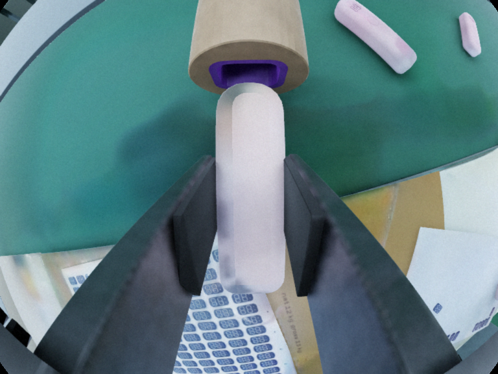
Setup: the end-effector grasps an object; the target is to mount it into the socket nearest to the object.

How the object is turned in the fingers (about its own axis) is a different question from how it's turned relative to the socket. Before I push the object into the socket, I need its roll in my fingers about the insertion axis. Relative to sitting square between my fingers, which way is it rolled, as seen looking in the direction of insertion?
Clockwise

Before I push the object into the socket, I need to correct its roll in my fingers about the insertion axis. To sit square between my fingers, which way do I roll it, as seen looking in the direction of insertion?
Counterclockwise

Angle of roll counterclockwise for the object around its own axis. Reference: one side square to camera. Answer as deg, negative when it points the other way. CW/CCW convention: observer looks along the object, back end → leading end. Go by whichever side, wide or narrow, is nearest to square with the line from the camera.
-2.6

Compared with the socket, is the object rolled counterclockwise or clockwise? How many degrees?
4.1° clockwise

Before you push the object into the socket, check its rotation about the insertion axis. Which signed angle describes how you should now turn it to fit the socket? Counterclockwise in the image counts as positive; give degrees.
+4.1°
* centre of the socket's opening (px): (248, 76)
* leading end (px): (249, 89)
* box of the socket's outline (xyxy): [216, 63, 279, 86]
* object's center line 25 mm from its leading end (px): (249, 138)
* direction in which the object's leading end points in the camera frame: [-0.01, -1.00, -0.03]
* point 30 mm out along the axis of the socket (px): (248, 131)
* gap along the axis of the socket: 9.0 mm
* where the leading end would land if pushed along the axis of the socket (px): (249, 73)
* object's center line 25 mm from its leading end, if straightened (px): (249, 138)
